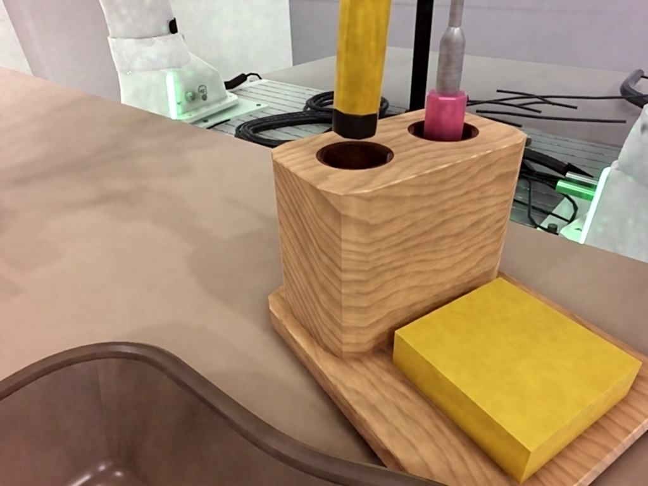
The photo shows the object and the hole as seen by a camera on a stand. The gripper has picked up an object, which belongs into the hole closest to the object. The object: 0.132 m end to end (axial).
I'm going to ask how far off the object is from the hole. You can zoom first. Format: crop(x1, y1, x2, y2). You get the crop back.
crop(210, 0, 430, 220)
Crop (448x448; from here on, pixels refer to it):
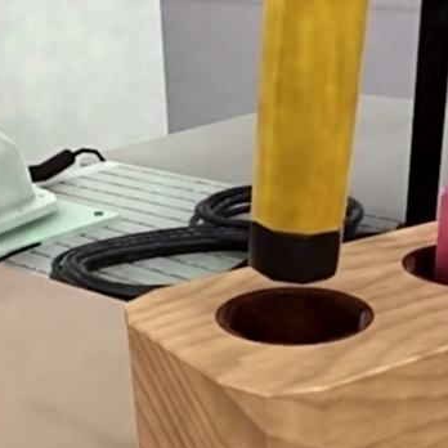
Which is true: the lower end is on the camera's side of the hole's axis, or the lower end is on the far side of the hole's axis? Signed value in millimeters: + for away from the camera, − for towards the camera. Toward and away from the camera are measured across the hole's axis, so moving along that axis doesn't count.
-0.1
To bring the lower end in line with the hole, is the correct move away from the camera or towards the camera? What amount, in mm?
Away, 0.1 mm
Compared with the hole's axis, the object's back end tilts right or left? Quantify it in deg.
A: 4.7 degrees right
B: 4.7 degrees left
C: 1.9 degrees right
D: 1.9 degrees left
A
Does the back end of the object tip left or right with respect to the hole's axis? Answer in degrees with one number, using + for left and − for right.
-4.7
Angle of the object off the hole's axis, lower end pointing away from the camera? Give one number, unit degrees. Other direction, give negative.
1.3
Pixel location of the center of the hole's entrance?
(294, 314)
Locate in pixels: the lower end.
(293, 270)
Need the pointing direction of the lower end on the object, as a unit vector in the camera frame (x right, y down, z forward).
[-0.05, 0.83, 0.56]
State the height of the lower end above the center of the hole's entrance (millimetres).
7.0 mm
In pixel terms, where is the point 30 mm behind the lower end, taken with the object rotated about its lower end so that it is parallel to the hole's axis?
(294, 49)
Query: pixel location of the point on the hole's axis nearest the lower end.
(294, 269)
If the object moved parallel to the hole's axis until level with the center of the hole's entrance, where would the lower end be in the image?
(293, 314)
